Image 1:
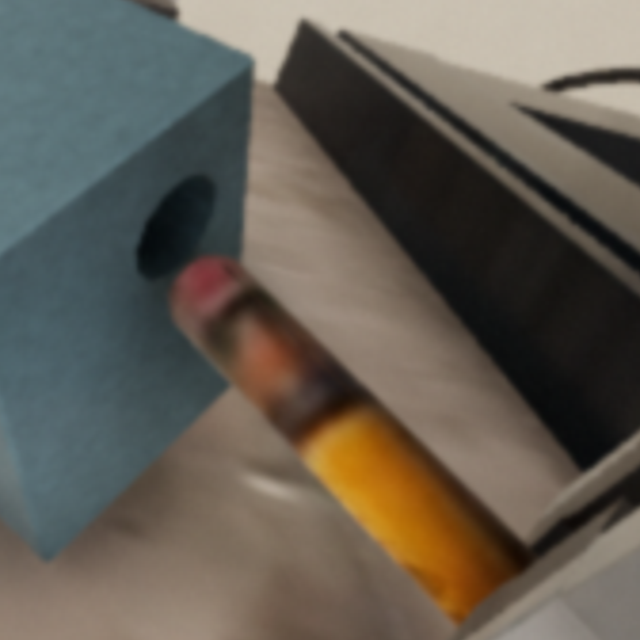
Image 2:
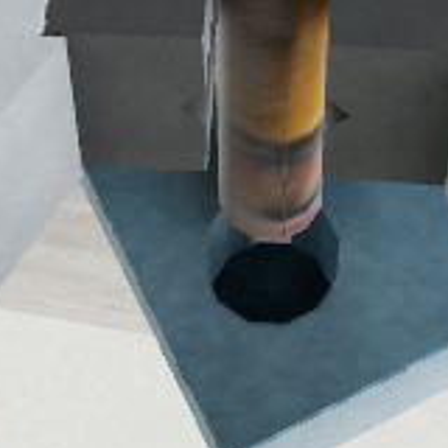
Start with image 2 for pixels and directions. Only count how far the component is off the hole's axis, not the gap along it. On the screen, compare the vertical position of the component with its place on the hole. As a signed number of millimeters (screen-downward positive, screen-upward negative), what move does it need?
+3.6 mm

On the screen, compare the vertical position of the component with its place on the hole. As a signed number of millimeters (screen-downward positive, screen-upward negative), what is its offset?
-3.6 mm

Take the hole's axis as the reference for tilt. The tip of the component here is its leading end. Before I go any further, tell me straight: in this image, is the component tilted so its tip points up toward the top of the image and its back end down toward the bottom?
No
